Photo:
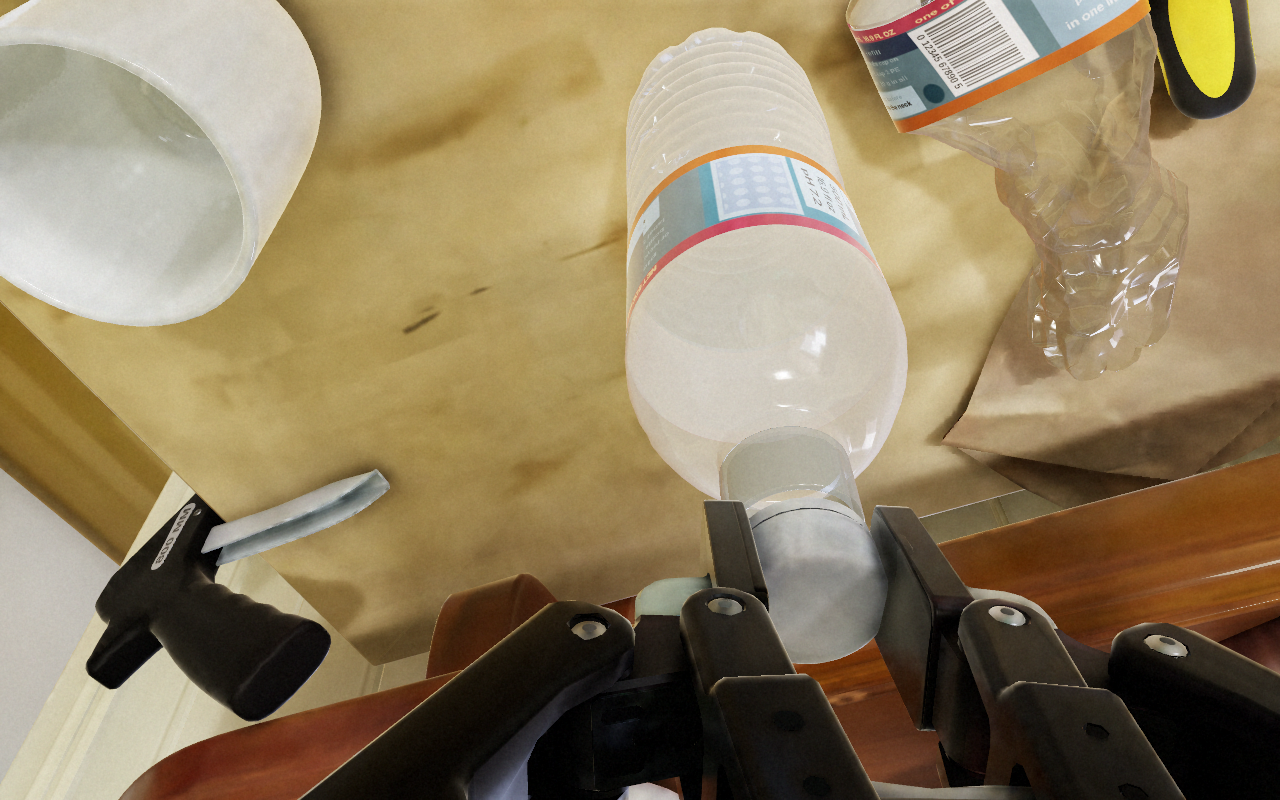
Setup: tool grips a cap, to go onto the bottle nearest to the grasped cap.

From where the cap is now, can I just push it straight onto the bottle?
Not yet. Tilt the cap's back end 2.8° to the left and 10.5° away from the viewer, pivoting on its leading end. Move the cap 1 mm toward the viewer. Then guide it straight on.
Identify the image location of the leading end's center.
(800, 555)
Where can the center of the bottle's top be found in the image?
(795, 534)
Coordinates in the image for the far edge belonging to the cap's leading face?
(810, 609)
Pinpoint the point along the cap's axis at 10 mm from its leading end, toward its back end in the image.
(809, 591)
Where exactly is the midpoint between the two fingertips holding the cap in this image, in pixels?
(802, 548)
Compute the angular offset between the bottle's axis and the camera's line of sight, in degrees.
48.6
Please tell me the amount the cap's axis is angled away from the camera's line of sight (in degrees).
39.4
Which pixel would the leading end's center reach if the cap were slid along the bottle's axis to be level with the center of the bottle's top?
(797, 537)
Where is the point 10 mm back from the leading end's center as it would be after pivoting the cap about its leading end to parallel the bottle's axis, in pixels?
(808, 598)
